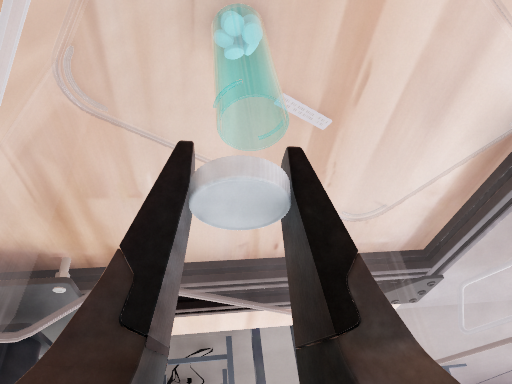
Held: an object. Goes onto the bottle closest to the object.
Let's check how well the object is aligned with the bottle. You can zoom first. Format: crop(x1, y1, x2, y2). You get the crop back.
crop(130, 50, 360, 280)
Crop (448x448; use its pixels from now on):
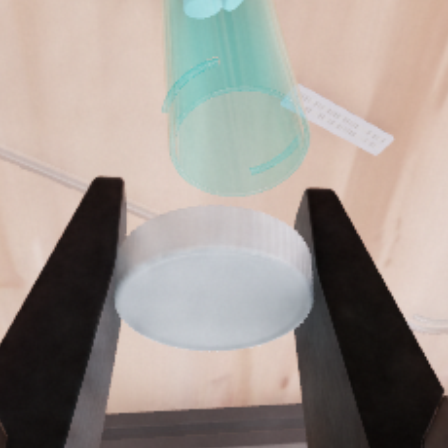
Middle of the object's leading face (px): [214, 265]
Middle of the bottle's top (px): [240, 146]
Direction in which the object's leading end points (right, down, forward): [-0.03, -0.83, 0.56]

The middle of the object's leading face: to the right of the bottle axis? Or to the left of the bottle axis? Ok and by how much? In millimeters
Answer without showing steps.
Left, 6.2 mm

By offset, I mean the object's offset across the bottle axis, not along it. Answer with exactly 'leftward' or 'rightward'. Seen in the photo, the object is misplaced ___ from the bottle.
leftward
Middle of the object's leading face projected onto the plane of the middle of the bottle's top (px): [201, 146]

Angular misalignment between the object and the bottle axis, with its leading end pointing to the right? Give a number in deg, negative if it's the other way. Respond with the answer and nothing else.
+5
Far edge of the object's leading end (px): [224, 314]
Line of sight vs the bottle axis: 41°
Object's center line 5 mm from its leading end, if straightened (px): [217, 294]

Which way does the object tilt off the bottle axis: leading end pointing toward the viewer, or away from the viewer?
Toward

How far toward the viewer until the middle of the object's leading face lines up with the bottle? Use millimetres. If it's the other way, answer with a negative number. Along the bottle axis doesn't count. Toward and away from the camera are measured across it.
-1.0

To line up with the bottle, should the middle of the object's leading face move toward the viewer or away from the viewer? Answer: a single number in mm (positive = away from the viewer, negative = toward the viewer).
+1.0
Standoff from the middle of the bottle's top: 24.6 mm
